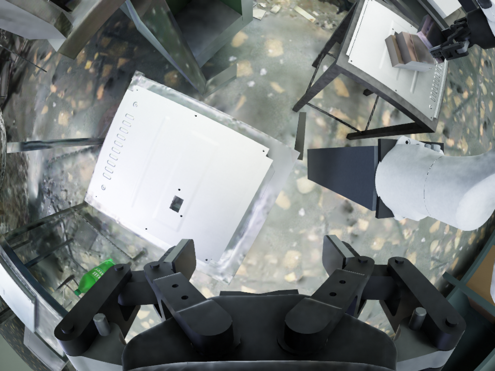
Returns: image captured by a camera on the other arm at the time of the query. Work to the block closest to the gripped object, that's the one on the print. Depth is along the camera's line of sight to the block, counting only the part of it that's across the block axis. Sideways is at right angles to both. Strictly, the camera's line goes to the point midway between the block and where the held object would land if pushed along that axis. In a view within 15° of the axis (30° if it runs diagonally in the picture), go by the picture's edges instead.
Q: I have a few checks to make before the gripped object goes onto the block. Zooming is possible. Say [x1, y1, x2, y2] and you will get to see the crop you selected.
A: [380, 0, 480, 100]
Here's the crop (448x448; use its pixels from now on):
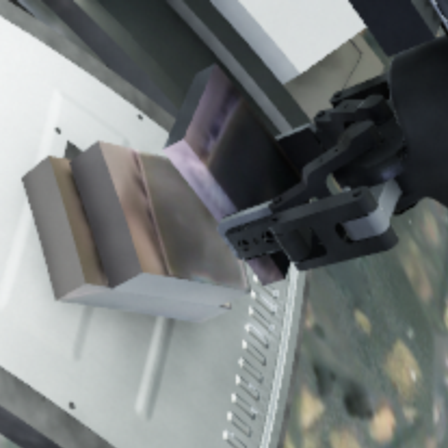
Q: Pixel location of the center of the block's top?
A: [179, 217]
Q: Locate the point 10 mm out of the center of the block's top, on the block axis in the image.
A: [190, 210]
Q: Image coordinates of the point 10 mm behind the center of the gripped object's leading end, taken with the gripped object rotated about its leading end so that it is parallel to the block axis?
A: [243, 169]
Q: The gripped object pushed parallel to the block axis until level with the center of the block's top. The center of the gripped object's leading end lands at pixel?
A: [173, 210]
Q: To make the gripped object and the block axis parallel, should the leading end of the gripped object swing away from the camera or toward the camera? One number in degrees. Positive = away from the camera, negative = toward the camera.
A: 2
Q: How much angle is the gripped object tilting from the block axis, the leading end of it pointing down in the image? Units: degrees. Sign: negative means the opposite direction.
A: -5
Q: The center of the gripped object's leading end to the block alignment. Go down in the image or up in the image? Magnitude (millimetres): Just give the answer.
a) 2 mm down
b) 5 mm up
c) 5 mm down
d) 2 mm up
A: c
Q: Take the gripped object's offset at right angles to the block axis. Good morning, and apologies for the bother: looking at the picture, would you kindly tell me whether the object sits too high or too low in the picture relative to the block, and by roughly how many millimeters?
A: Too high, by 5 mm
